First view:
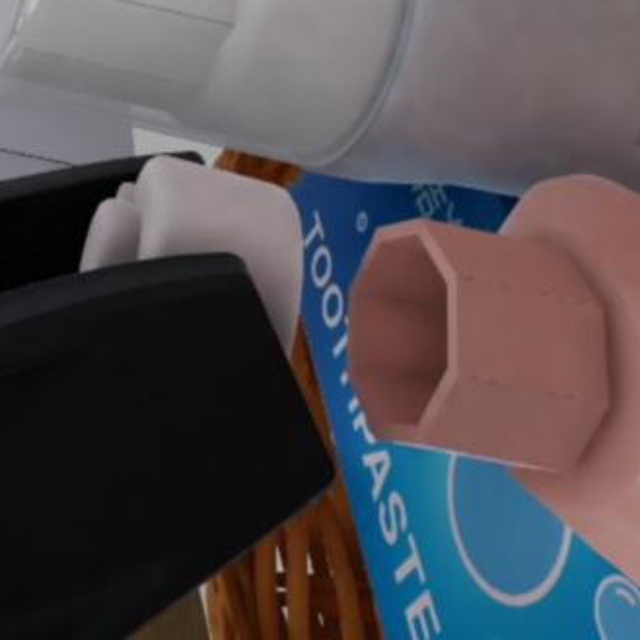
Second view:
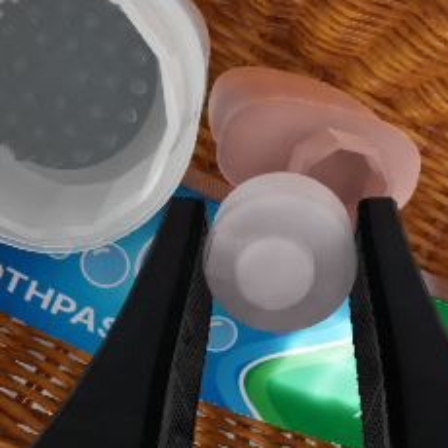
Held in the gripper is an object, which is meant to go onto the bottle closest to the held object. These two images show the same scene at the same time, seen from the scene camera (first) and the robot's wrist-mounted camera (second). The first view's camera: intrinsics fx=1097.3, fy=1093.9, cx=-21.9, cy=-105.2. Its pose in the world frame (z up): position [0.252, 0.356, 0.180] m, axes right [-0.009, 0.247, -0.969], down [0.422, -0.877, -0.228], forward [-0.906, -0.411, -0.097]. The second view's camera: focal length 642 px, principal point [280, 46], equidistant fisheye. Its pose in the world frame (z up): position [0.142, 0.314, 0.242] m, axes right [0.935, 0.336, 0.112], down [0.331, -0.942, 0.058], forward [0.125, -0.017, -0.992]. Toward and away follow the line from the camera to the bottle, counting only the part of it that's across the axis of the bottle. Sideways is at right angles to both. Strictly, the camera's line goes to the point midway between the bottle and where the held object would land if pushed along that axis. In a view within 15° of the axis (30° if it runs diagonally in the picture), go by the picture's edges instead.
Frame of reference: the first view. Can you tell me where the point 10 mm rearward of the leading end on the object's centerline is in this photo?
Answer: [168, 285]
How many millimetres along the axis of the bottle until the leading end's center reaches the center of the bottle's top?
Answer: 7 mm
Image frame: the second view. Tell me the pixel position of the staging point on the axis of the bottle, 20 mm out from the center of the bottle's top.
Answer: [370, 225]
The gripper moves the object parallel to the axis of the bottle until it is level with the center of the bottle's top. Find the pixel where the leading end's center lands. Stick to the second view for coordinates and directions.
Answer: [278, 225]
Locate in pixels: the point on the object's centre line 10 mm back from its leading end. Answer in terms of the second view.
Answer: [280, 257]
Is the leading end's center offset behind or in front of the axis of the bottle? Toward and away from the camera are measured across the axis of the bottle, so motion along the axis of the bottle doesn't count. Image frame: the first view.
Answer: Behind
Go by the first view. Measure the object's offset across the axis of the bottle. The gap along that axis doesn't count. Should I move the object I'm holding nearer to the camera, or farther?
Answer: I should move it nearer.
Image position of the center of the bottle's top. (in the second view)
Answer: [345, 192]
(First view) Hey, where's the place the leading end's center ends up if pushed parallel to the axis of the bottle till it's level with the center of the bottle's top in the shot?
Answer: [324, 323]
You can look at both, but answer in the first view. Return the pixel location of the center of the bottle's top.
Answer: [397, 329]
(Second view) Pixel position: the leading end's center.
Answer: [282, 237]
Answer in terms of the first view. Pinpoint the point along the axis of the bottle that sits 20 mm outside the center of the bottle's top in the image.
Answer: [188, 287]
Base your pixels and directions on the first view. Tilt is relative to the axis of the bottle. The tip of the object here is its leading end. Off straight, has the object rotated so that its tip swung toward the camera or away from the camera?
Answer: Toward the camera
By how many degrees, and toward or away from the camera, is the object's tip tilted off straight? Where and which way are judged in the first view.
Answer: 8 degrees, toward the camera.
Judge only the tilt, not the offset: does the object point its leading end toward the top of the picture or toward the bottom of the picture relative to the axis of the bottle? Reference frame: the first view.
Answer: Down
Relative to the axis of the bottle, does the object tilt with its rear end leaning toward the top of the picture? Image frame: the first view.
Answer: Yes
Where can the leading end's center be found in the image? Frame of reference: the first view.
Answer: [263, 311]
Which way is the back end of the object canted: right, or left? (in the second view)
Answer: It's canted left.
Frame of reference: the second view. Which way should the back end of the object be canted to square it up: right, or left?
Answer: It should be canted right.
